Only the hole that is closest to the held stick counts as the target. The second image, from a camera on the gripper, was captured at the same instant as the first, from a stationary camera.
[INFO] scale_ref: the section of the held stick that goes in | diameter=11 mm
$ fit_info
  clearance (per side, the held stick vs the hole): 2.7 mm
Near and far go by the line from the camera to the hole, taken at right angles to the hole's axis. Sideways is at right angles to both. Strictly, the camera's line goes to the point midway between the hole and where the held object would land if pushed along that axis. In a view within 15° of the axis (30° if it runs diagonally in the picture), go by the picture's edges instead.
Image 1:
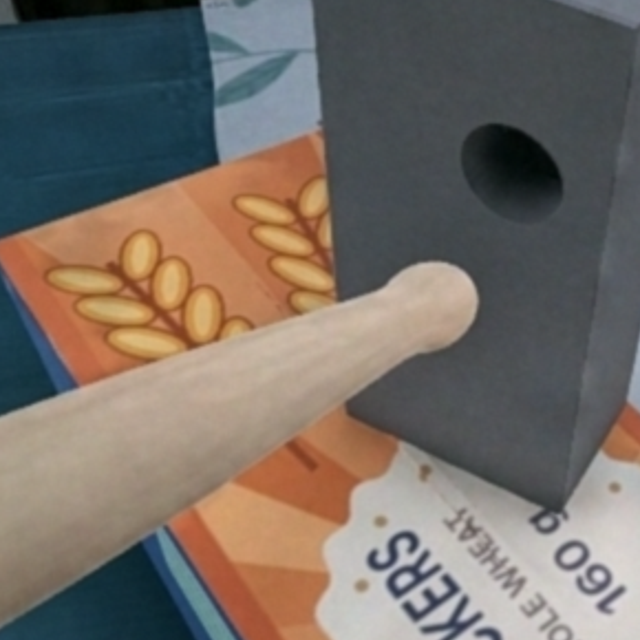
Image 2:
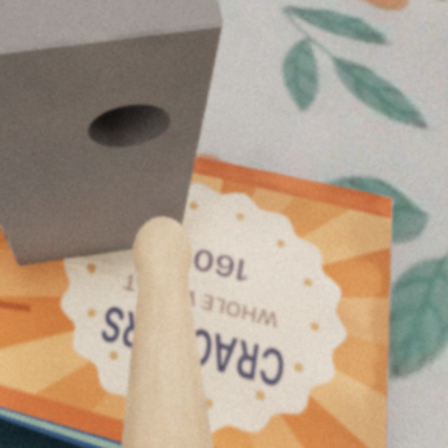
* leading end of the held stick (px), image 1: (463, 289)
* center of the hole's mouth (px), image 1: (511, 175)
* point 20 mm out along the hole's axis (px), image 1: (435, 255)
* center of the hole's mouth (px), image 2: (129, 126)
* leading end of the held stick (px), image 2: (161, 221)
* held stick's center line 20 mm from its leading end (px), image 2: (164, 316)
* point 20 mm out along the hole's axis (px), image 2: (146, 220)
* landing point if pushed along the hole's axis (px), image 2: (145, 137)
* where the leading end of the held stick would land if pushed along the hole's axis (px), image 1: (529, 213)
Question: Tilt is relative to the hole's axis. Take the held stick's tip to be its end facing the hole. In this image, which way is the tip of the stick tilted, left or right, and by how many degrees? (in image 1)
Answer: Right, 16 degrees
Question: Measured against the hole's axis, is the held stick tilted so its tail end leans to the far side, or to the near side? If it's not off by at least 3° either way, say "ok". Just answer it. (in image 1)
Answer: near side
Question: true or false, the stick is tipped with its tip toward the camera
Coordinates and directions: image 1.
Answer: false
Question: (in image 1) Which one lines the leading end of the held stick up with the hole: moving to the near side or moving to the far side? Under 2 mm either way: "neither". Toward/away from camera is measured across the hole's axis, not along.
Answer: near side
